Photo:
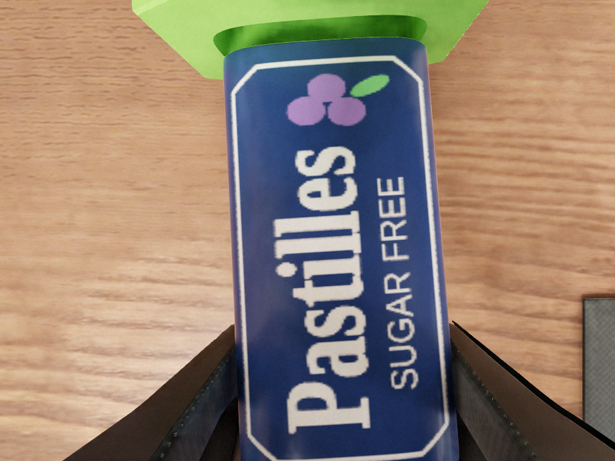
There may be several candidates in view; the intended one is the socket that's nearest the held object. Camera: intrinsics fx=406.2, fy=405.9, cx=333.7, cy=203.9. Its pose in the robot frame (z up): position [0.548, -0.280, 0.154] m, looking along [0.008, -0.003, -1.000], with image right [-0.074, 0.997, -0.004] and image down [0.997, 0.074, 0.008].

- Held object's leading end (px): (325, 61)
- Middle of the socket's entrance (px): (320, 42)
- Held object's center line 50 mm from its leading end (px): (340, 303)
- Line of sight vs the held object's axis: 67°
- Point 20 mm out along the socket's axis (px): (327, 140)
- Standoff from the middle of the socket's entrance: 3.3 mm
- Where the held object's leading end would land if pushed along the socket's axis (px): (324, 45)
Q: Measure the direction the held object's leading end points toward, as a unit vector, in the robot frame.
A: [-0.99, -0.14, -0.08]
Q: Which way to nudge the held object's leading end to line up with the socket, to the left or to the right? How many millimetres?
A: Left, 0.6 mm
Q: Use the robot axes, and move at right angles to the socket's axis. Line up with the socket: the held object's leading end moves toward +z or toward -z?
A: +z
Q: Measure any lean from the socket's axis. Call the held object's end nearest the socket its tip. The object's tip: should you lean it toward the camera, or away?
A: toward
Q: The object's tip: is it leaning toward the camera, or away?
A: away
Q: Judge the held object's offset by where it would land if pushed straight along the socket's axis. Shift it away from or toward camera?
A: Toward
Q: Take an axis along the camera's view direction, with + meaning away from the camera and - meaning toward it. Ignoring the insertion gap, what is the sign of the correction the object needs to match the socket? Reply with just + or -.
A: -
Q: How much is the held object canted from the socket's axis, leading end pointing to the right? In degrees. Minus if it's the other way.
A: 0
